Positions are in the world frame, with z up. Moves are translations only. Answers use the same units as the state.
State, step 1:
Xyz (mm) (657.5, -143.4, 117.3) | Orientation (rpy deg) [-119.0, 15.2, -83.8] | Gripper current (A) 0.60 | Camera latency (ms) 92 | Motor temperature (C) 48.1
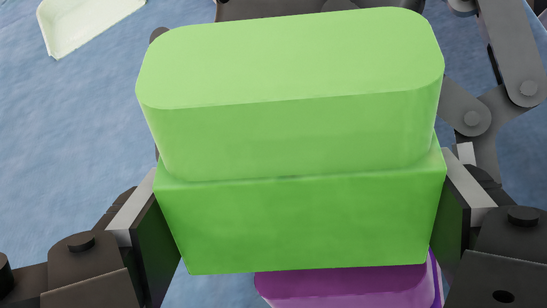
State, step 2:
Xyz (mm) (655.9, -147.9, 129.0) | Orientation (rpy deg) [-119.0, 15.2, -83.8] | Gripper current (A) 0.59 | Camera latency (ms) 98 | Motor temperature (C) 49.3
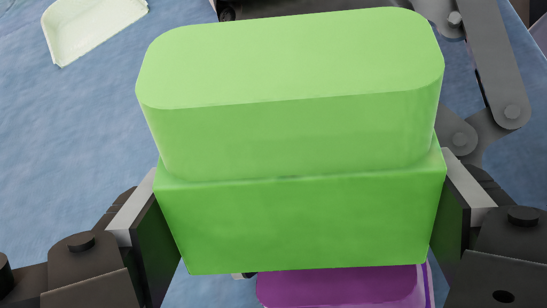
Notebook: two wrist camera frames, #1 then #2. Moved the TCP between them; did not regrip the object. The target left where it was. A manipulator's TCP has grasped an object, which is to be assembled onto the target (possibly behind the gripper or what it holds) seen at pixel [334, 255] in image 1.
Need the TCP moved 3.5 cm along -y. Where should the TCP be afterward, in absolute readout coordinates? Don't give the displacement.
(655.9, -182.9, 129.0)
